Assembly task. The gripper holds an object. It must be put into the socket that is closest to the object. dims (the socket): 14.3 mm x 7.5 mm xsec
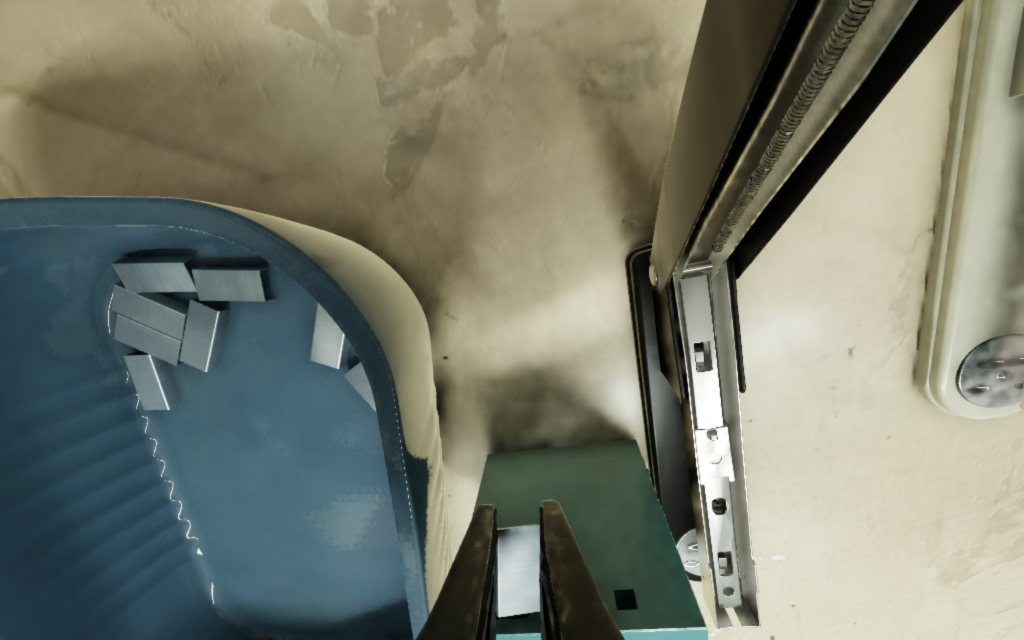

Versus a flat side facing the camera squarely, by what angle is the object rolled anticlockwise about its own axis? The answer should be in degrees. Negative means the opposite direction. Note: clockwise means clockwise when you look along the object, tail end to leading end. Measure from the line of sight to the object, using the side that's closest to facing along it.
9
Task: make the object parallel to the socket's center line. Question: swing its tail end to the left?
yes
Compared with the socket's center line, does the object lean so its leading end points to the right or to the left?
left
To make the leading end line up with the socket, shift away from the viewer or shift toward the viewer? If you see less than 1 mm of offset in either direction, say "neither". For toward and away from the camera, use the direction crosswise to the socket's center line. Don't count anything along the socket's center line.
away
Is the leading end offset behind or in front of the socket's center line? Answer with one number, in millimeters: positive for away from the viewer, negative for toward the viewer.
-3.5
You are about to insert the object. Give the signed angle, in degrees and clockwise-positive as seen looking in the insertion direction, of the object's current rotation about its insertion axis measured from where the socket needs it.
-14°
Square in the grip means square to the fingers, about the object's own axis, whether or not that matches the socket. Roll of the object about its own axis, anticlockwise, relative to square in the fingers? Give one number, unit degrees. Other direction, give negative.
9
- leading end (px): (519, 602)
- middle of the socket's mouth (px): (503, 605)
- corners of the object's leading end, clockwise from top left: (494, 595), (541, 588), (546, 610), (496, 617)
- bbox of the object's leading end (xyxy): [494, 588, 546, 617]
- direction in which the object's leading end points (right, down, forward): [0.01, 0.97, 0.24]
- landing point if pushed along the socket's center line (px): (521, 611)
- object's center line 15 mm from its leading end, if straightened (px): (509, 558)
